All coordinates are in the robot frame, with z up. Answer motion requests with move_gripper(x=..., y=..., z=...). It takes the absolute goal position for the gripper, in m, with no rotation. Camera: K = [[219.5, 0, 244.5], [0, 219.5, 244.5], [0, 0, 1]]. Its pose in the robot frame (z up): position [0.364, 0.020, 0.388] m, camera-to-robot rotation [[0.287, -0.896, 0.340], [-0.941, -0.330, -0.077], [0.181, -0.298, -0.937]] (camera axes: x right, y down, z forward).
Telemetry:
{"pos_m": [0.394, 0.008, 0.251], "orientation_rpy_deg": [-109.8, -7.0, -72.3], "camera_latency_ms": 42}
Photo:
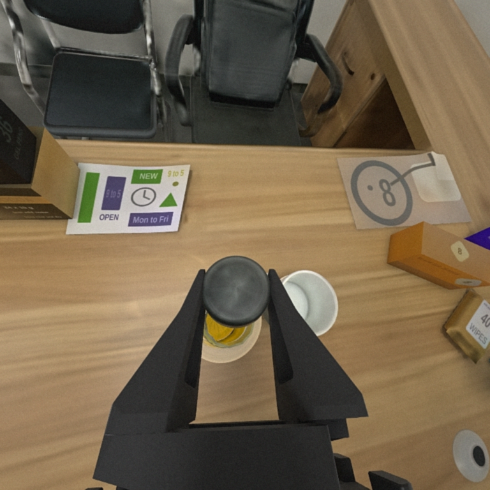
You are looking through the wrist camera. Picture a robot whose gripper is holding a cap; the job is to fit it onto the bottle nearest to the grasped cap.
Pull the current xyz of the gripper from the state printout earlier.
[0.394, 0.008, 0.251]

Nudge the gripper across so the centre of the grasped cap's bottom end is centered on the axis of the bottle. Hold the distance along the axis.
move_gripper(x=0.378, y=0.005, z=0.251)
